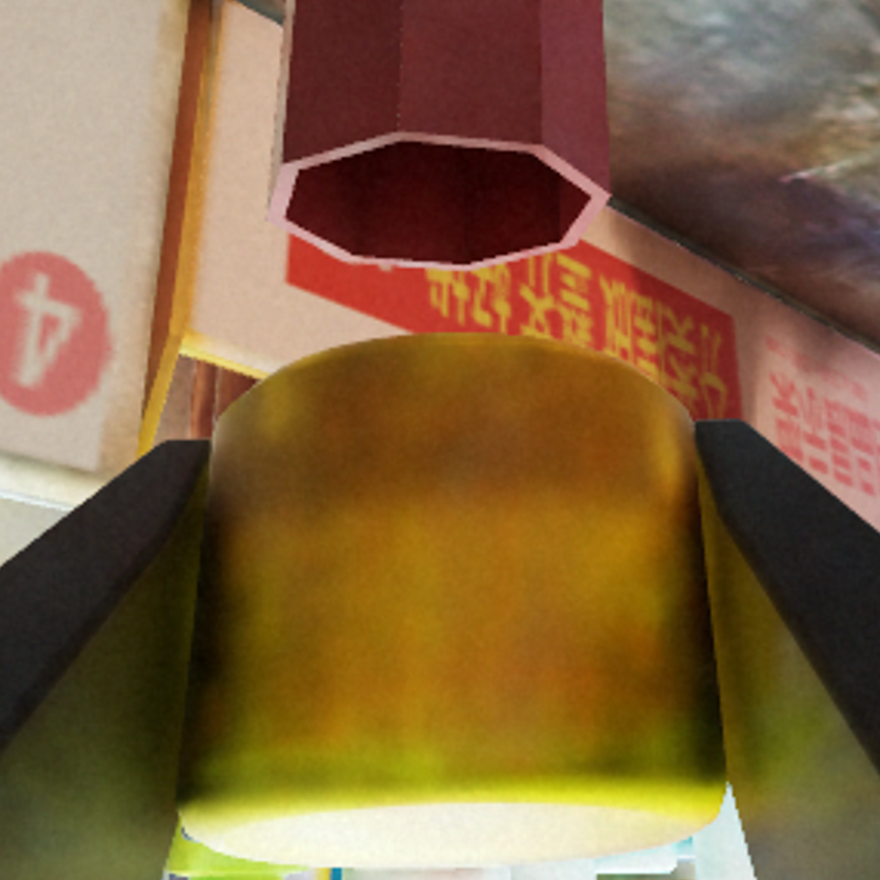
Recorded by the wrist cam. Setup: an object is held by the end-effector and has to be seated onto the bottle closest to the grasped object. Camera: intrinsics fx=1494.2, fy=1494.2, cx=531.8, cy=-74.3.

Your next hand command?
Swing the object's back end 4° away from the camera, pivoting on its leading end. Move the object 0.002 m left and 0.006 m away from the camera. Then push it straight on.
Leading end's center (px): (455, 414)
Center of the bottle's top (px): (436, 208)
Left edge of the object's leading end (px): (224, 416)
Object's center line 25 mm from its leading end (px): (454, 812)
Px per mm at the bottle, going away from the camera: 4.9
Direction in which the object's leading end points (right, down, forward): [-0.03, -0.79, 0.61]
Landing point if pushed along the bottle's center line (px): (458, 179)
